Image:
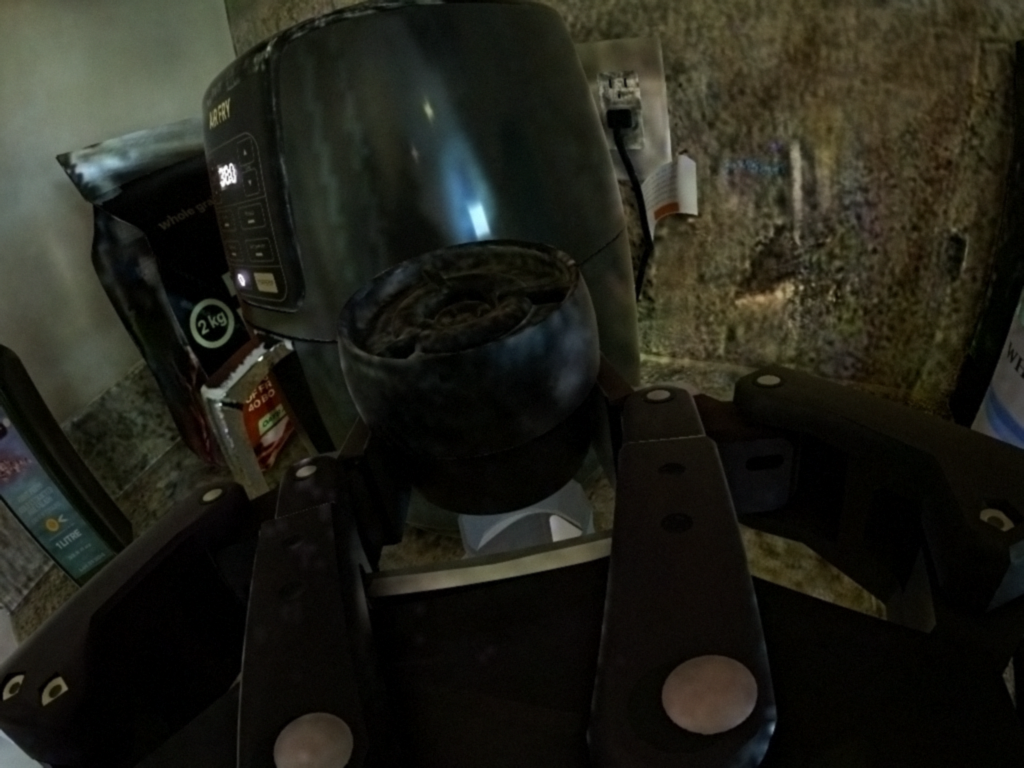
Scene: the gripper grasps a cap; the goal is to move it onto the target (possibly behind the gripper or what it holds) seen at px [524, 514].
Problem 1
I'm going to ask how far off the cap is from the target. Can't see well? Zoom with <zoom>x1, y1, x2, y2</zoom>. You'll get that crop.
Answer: <zoom>280, 180, 860, 760</zoom>
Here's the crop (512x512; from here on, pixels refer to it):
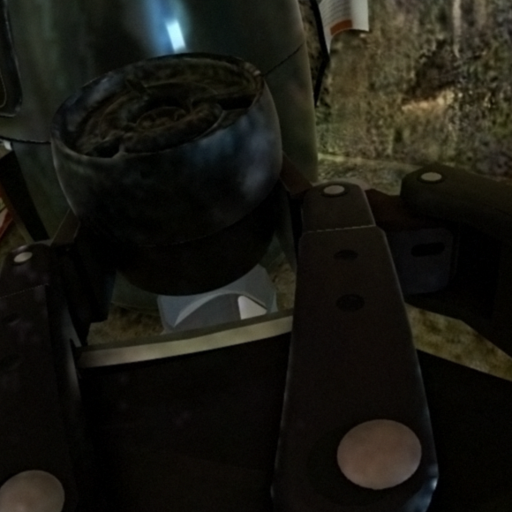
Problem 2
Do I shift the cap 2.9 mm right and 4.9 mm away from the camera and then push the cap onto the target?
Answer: Not yet. Tilt the cap's top 3° away from the camera, pivoting on its lower end. Then make that move, and guide it straight on.
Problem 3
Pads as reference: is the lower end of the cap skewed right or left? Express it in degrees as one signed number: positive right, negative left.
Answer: 0
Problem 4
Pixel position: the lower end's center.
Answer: (190, 230)
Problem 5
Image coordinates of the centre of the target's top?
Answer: (215, 295)
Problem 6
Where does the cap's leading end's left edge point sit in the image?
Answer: (110, 249)
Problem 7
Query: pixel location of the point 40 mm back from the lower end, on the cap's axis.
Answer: (157, 102)
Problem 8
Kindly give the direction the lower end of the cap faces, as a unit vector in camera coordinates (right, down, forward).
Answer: [0.16, 0.78, 0.61]
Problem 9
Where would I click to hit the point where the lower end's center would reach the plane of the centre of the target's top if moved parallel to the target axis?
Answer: (209, 307)
